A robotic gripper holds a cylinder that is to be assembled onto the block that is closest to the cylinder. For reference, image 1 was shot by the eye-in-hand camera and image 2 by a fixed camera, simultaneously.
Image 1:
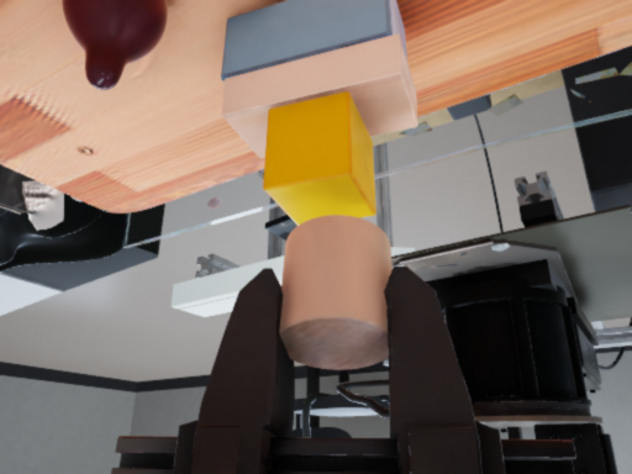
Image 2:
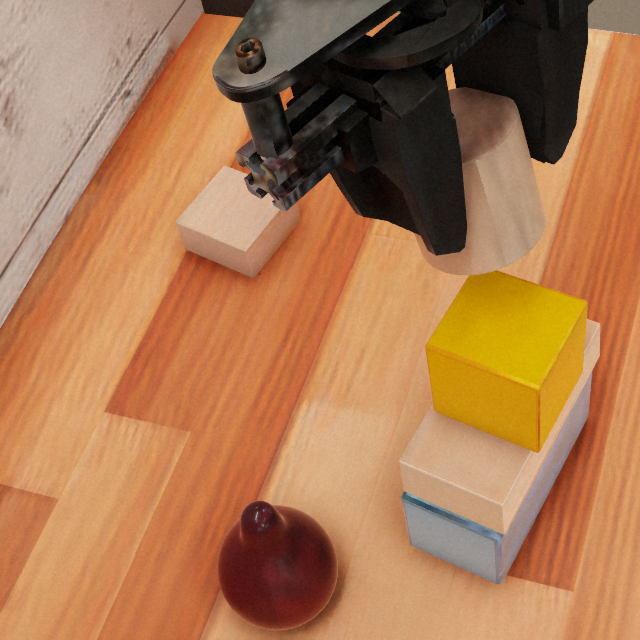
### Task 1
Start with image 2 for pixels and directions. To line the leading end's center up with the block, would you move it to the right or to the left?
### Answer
right
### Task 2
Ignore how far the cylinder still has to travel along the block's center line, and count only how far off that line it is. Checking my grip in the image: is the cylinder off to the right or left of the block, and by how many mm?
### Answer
Left, 4.8 mm
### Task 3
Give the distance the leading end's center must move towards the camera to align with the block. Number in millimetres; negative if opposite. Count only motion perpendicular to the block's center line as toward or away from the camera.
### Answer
+11.3
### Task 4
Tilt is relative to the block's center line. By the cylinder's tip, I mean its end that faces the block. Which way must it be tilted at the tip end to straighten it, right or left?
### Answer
left
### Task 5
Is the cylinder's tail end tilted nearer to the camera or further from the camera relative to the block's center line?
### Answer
further
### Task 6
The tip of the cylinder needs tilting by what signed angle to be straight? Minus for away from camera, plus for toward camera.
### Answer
-8.9°
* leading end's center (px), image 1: (337, 247)
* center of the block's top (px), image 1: (322, 203)
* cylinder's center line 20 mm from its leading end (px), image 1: (336, 310)
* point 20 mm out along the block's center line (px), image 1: (322, 263)
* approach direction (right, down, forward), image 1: [0.00, -0.92, 0.40]
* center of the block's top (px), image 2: (506, 322)
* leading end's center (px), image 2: (482, 232)
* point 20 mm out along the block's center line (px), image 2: (505, 268)
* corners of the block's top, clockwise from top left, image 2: (476, 260), (589, 299), (540, 390), (422, 346)
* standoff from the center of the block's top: 19.6 mm
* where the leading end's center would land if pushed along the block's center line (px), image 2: (484, 286)
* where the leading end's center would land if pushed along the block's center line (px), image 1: (337, 186)
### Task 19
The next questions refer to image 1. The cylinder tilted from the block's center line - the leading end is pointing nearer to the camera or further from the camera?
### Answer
further
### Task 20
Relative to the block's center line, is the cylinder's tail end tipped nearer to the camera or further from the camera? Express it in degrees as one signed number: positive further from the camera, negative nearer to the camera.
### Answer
-14.4
